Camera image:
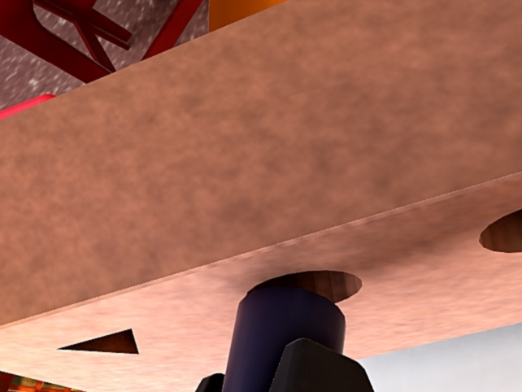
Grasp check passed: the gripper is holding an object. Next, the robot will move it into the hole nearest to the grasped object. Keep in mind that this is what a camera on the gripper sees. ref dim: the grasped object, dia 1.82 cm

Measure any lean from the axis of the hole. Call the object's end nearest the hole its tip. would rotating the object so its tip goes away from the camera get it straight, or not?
no
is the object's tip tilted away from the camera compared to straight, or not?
yes
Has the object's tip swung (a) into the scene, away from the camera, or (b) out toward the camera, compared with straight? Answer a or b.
a
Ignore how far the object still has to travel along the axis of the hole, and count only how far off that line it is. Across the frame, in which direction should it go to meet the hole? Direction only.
right
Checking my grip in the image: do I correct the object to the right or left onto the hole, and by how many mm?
Right, 2.8 mm
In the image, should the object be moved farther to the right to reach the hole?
Yes
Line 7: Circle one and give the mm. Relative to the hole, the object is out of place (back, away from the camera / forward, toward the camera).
Forward, toward the camera, 2.4 mm
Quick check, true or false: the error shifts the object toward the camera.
True
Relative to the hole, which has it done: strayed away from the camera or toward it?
toward
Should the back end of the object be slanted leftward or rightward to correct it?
It should be slanted rightward.
